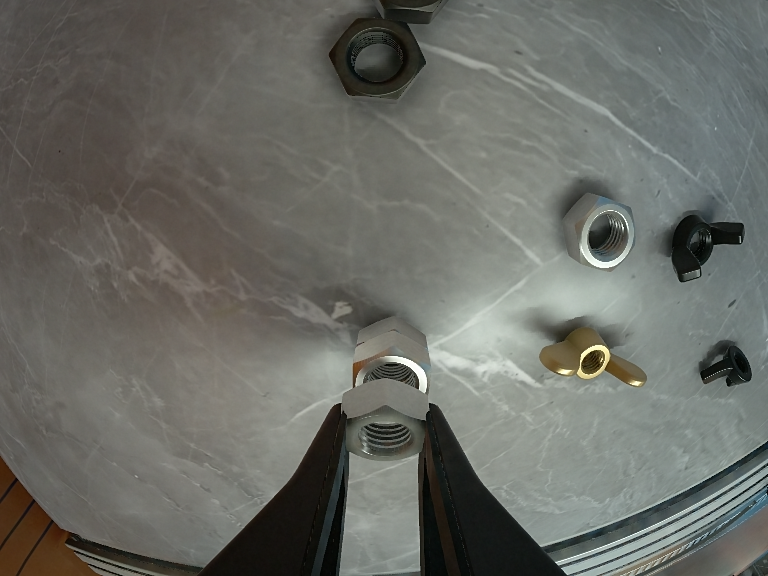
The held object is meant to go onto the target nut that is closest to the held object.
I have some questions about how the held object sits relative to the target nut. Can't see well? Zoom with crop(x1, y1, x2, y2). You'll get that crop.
crop(260, 320, 430, 490)
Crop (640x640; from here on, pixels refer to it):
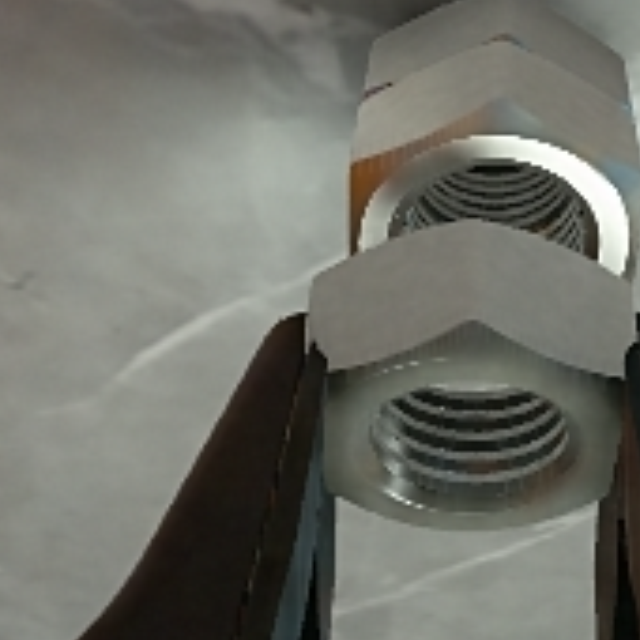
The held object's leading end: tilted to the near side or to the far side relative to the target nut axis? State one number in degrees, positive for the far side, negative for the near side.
-11
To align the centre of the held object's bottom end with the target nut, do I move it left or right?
right
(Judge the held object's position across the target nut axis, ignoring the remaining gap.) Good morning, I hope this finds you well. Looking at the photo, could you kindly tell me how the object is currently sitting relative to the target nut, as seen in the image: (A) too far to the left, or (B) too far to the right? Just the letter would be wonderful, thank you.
A
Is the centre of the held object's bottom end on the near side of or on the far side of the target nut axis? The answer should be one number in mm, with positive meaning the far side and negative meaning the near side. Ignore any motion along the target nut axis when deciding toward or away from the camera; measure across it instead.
2.5
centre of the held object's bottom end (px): (470, 326)
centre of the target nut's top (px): (493, 250)
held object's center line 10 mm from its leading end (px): (468, 430)
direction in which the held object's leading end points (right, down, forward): [0.01, -0.53, 0.85]
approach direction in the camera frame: [0.02, -0.36, 0.93]
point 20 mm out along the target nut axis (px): (493, 421)
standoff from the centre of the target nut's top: 6.6 mm
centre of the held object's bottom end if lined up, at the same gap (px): (493, 301)
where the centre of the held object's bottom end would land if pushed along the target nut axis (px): (471, 274)
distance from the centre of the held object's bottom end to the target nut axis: 3.0 mm
